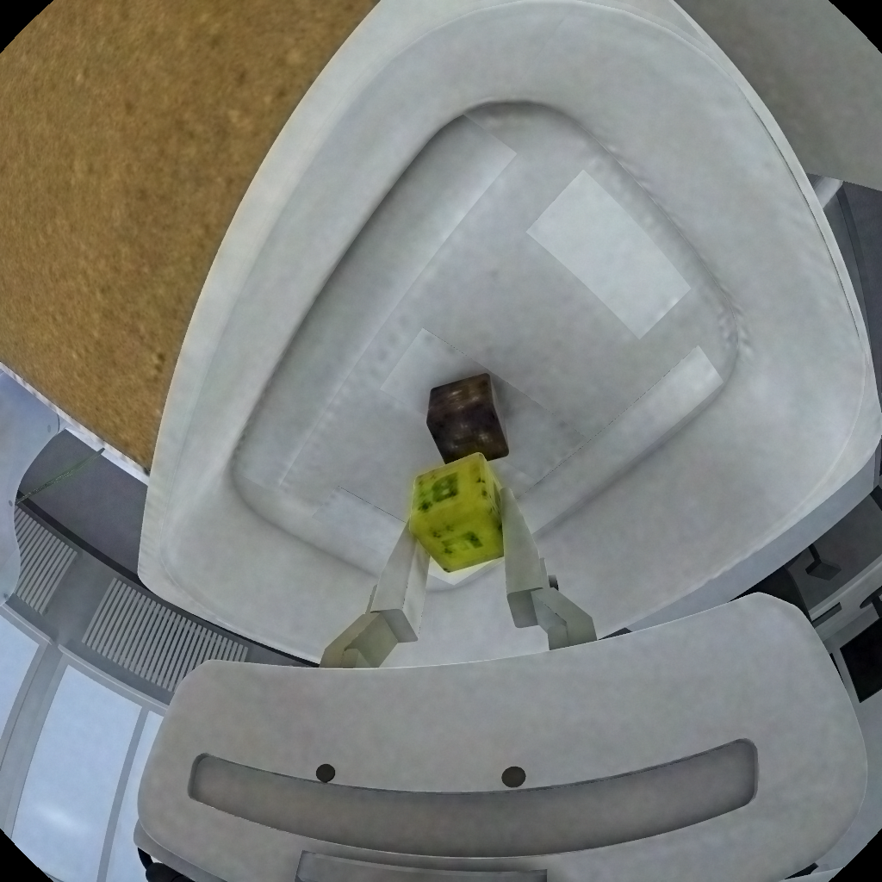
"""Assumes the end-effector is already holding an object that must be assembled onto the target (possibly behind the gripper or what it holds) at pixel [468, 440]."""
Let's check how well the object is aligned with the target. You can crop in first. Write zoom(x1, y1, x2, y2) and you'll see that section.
zoom(320, 380, 570, 630)
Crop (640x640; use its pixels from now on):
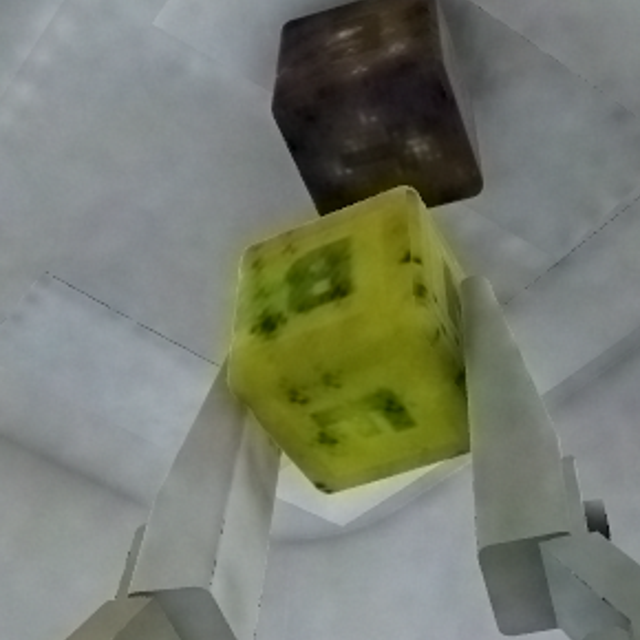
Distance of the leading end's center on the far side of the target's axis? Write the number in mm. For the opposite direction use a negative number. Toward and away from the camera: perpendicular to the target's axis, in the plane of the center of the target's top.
10
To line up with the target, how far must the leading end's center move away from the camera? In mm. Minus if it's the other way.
-10
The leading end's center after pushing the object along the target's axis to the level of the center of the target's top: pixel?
(365, 195)
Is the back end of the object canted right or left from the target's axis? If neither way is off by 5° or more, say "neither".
neither
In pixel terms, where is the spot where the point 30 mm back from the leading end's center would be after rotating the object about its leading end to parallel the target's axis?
(364, 394)
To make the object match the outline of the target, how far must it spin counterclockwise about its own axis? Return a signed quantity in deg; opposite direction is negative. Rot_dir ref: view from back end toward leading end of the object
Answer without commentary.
-8.1
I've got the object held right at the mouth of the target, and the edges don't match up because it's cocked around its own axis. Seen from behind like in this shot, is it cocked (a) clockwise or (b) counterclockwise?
b
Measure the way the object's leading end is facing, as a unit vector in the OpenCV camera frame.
[0.03, -0.59, 0.81]
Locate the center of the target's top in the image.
(380, 156)
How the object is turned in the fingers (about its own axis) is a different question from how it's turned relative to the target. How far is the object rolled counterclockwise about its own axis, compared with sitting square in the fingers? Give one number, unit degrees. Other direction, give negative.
10.8
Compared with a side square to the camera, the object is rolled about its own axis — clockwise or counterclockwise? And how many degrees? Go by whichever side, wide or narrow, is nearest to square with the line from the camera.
counterclockwise, 25.0°
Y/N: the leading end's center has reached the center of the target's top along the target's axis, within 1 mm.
no
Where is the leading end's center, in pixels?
(365, 275)
